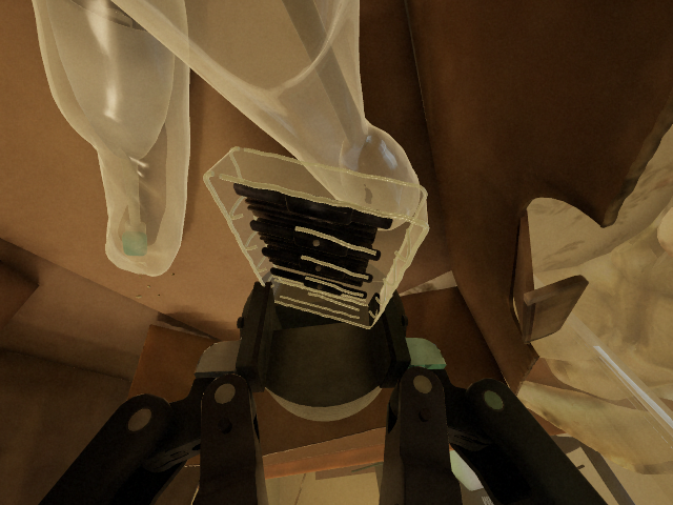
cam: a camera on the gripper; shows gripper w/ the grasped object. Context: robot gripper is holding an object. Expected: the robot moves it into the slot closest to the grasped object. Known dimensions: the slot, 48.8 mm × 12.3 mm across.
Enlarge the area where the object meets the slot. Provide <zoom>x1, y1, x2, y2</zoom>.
<zoom>170, 0, 540, 370</zoom>
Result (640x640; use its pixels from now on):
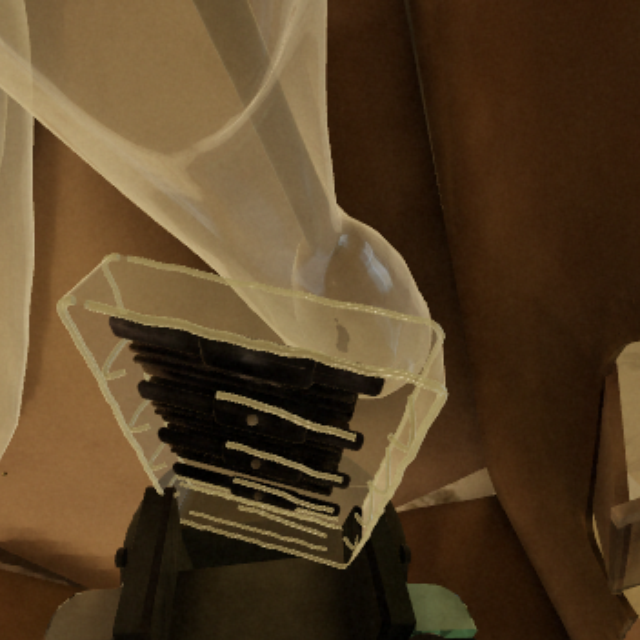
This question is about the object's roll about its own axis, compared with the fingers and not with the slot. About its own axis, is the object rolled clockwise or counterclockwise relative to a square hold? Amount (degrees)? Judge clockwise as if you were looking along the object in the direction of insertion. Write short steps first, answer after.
Across its leading end, its midline runs from (184, 505) to (349, 551)
Square in the fingers, that would run from (178, 530) to (350, 525)
So it's rolled about 18° clockwise
Answer: Clockwise, 18°
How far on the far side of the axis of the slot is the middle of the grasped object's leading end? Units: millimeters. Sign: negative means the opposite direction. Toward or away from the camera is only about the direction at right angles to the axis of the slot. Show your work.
Leading end at (265, 527), slot at (265, 540)
Gap along the axis ≈ 7.4 mm
Pushed straight in, it lands at (266, 540)
Its miss has a component of 0.5 px closer to the camera
Scale that way ≈ 3.33 px/mm
Offset = 0.5 / 3.33 = 0.2 mm
Answer: -0.2
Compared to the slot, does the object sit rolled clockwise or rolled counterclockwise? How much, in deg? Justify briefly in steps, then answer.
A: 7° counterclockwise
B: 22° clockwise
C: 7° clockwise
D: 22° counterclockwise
Across its leading end, its midline runs from (184, 505) to (349, 551)
Matched to the slot, that would run from (177, 536) to (349, 519)
So it's rolled about 22° clockwise
Answer: B
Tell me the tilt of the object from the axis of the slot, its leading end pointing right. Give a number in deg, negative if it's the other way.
0
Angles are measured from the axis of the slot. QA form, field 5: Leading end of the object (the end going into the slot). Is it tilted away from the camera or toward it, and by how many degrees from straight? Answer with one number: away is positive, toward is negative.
10°
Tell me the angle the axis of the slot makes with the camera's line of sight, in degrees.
27°
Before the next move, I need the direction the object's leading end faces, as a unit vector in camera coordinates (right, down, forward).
[-0.03, 0.51, 0.86]
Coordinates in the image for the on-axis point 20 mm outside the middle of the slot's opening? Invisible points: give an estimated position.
(262, 501)
